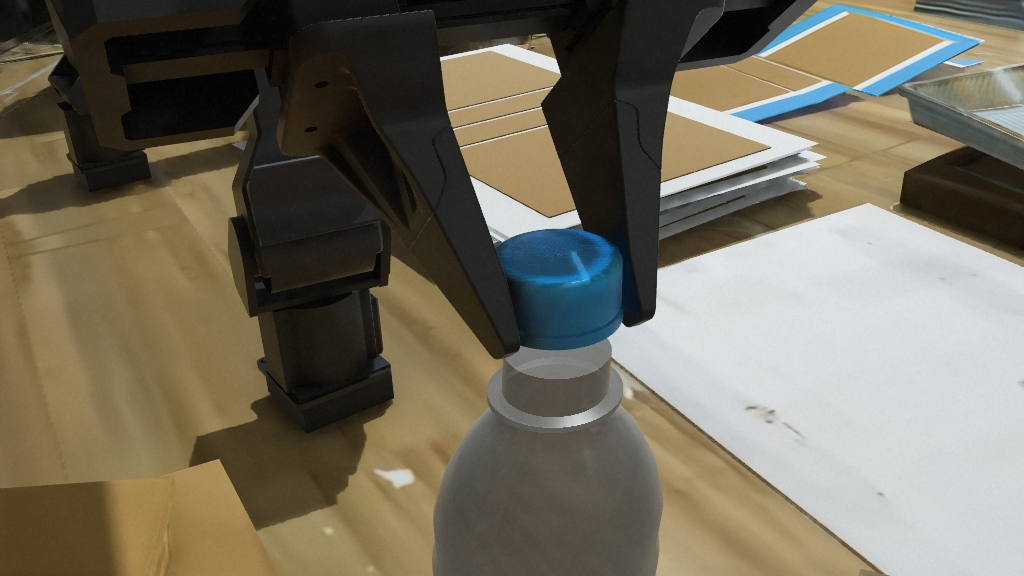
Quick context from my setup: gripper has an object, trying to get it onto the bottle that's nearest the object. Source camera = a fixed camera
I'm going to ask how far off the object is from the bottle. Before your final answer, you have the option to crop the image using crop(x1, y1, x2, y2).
crop(450, 180, 680, 410)
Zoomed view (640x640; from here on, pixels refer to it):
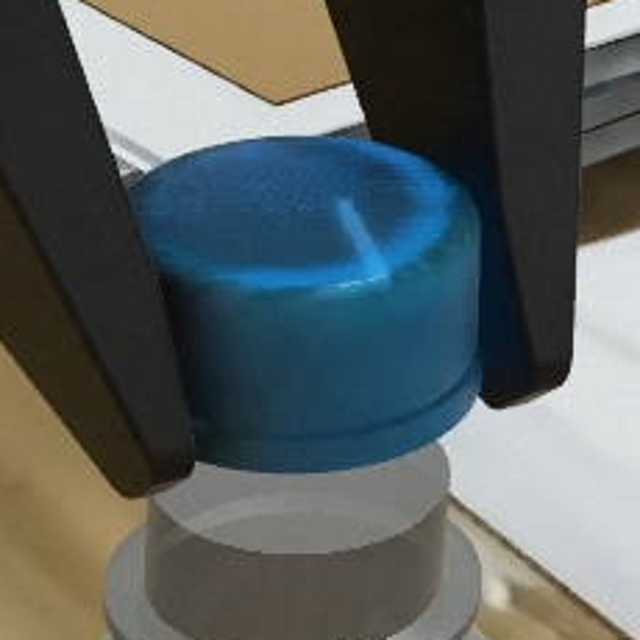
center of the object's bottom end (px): [293, 375]
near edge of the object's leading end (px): [294, 475]
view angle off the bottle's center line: 58°
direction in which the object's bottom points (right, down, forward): [0.04, 0.88, 0.47]
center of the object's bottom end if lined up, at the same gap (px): [298, 389]
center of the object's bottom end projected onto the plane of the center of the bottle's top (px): [294, 455]

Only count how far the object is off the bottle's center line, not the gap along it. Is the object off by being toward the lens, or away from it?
Away from the lens, 2.4 mm.

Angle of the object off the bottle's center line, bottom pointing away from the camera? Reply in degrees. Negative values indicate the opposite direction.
0
